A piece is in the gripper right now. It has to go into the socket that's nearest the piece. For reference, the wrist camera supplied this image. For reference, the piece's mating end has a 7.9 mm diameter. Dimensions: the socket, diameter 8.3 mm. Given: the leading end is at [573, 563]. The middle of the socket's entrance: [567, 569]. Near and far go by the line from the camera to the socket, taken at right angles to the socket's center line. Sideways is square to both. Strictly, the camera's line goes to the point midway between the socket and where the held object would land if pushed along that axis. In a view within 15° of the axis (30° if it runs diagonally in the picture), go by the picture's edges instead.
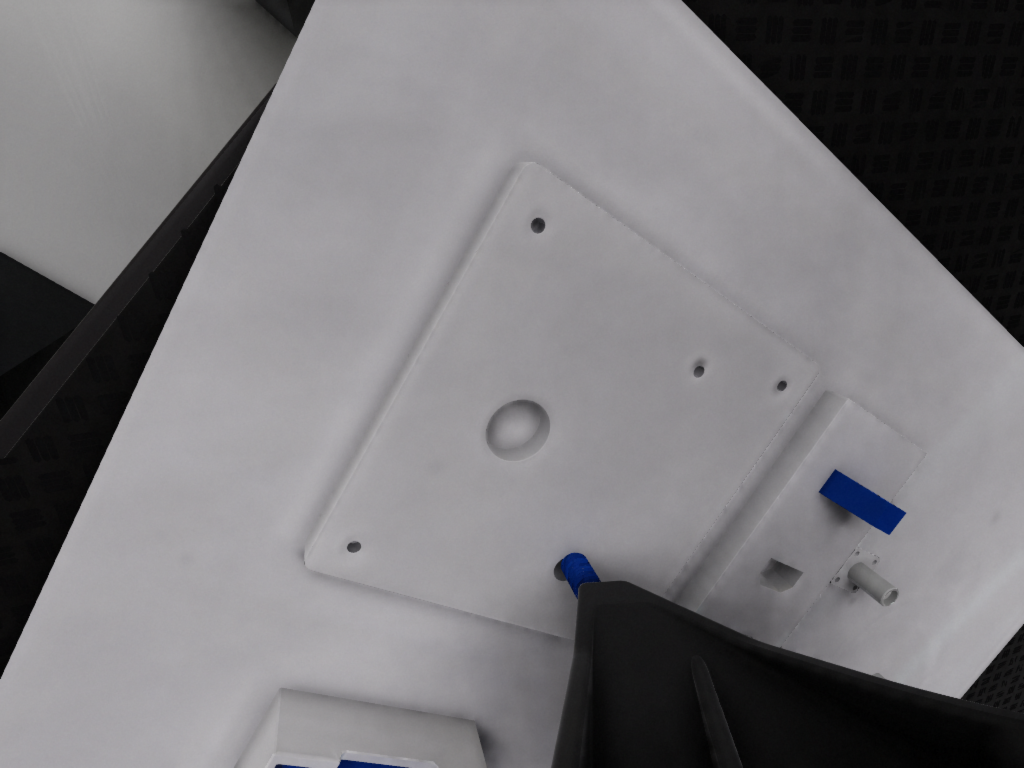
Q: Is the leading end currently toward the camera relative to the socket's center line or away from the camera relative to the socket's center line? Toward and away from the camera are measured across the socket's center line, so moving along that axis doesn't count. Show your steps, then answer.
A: Leading end at [573, 563], socket at [567, 569]
Gap along the axis ≈ 1.6 mm
Pushed straight in, it lands at [571, 560]
Its miss has a component of 5.3 px toward the camera
Scale that way ≈ 2.55 px/mm
Offset = 5.3 / 2.55 = 2.1 mm
Answer: Toward

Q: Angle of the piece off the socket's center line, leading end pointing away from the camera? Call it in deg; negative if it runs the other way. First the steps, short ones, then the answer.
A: If it were straight, the piece would be seen about 45° from end-on
It's seen about 37° from end-on
Its tail end leans 45 - 37 = 8° toward the camera, so its leading end points away from the camera
Answer: 8

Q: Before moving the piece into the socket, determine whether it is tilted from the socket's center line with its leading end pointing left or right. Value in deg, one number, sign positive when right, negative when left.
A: 1
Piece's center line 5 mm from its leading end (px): [579, 573]
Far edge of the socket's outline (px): [573, 578]
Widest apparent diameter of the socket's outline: 29 px
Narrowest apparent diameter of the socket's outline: 21 px
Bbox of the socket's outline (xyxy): [554, 557, 580, 581]
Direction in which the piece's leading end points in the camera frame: [-0.22, -0.25, 0.94]
